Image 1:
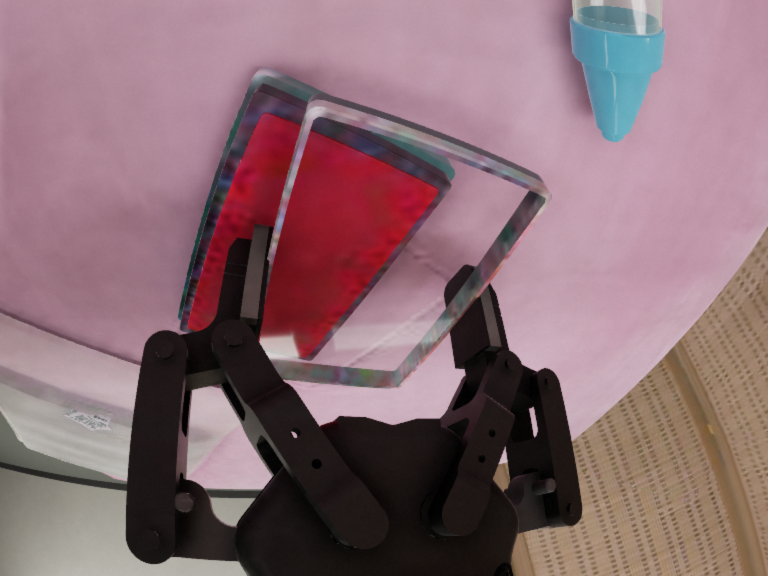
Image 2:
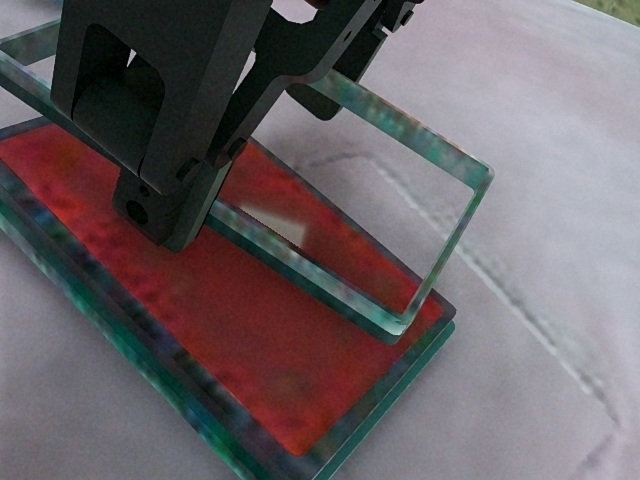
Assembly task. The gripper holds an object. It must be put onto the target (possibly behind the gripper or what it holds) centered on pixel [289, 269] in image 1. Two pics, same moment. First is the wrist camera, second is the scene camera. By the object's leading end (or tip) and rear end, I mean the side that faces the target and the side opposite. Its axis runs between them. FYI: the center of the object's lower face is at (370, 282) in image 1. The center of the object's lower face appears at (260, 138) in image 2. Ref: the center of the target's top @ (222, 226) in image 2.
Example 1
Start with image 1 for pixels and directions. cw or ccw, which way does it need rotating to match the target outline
cw
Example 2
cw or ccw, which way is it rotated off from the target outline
ccw
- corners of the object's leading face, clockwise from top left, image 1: (310, 90), (550, 172), (399, 373), (249, 357)
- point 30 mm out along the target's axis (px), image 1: (285, 334)
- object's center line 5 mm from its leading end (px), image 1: (371, 292)
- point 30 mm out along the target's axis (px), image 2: (244, 142)
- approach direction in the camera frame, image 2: [-0.29, 0.64, 0.71]
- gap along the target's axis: 8.8 mm
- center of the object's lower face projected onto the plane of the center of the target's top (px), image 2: (253, 160)
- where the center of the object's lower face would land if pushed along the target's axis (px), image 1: (367, 265)
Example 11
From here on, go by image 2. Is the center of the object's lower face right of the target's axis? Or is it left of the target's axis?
right
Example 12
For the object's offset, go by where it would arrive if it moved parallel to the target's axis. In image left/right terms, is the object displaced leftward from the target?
No
